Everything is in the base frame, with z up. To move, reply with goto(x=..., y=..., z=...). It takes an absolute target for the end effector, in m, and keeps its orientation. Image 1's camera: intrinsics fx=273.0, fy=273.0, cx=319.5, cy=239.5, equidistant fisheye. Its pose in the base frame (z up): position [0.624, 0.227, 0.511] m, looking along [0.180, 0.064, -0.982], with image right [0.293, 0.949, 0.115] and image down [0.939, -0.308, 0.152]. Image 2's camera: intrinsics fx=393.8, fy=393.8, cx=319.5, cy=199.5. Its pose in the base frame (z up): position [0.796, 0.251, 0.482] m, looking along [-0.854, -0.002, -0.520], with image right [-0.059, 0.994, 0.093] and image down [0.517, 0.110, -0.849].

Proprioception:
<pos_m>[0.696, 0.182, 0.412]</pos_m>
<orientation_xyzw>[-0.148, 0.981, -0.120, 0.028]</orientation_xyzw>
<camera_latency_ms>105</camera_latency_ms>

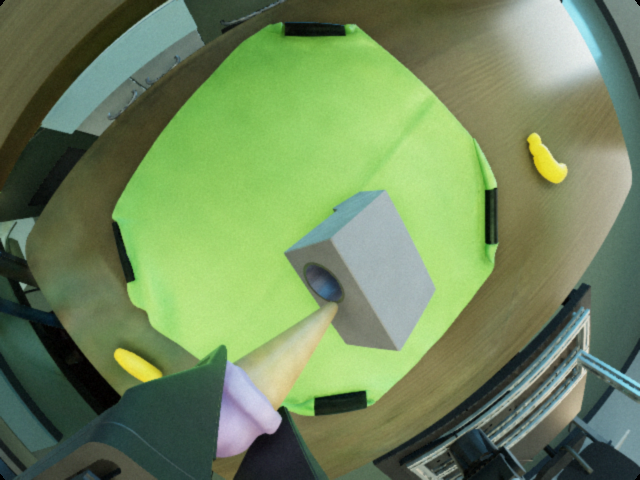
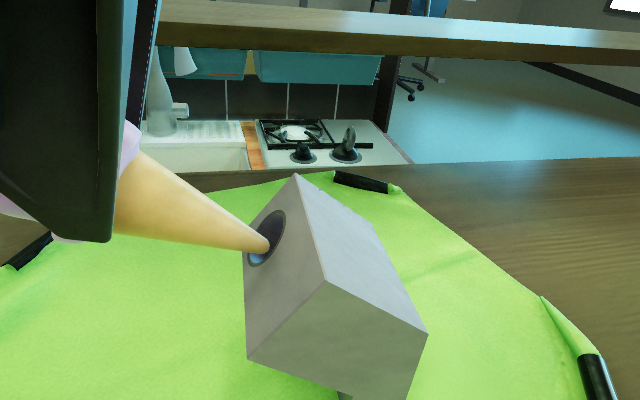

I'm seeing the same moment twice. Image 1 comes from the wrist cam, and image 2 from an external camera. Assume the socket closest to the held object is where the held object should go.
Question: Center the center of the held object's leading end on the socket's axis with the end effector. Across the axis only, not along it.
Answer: goto(x=0.686, y=0.178, z=0.410)
